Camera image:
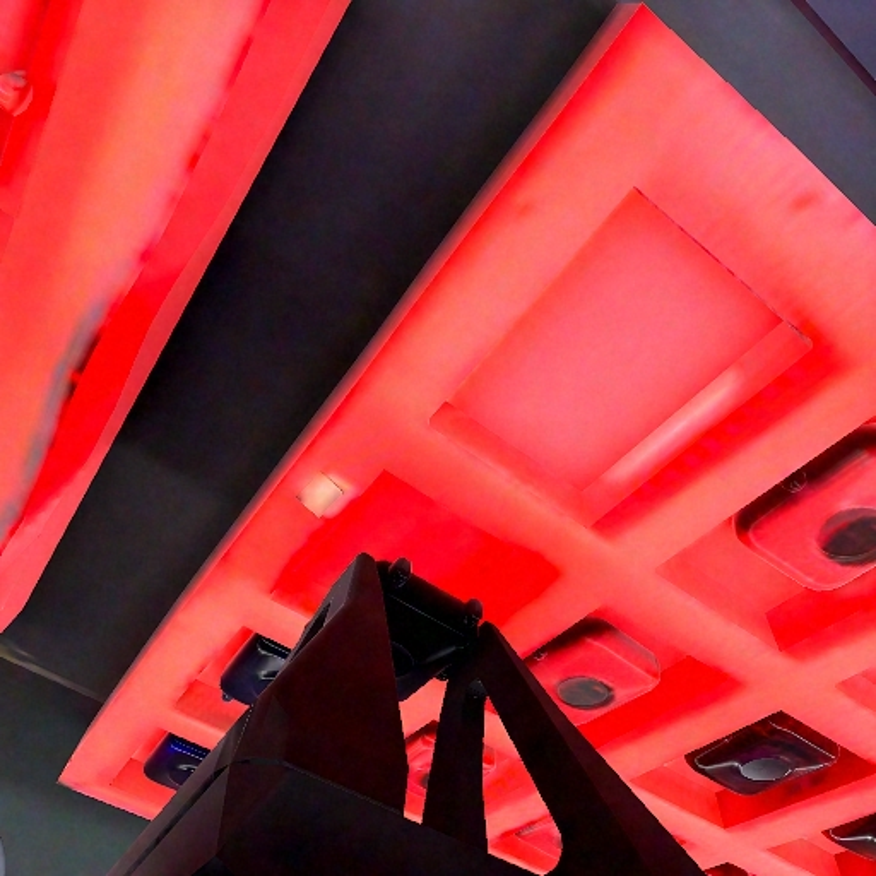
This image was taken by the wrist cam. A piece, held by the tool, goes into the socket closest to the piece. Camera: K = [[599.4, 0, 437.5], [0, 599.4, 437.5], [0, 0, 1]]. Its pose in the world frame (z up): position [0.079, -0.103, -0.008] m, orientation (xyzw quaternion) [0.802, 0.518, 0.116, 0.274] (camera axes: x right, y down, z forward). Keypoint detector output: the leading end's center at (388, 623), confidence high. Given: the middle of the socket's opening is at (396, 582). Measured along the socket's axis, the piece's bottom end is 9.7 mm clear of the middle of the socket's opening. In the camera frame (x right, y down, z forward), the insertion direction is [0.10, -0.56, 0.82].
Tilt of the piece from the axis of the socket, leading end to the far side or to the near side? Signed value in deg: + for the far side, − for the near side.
1

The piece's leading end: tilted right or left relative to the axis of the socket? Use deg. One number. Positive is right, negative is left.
-1

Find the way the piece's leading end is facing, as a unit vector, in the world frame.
[0.01, -0.02, -1.00]

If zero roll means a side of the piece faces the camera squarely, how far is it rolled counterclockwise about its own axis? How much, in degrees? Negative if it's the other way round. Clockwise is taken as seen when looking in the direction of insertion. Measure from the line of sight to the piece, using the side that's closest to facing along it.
-26

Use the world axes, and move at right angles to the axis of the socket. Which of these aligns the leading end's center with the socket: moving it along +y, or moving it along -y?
+y

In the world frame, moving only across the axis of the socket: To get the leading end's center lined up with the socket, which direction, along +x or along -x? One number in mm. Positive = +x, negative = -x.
-4.3

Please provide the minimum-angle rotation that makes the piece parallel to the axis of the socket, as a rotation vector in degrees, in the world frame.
[1, 1, 0]

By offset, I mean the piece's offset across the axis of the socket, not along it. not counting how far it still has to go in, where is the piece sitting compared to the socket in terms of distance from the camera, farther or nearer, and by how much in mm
farther, 5.2 mm

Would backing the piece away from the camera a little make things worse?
Yes

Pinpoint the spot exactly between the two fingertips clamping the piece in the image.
(415, 604)

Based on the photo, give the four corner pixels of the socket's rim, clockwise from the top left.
(385, 466), (541, 564), (405, 670), (267, 598)

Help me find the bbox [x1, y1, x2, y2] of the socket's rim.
[267, 466, 541, 670]

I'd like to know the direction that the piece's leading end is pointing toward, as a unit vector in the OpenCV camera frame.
[0.08, -0.54, 0.84]

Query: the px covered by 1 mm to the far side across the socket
2.5

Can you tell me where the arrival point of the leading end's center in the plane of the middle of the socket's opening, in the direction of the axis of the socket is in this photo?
(394, 594)
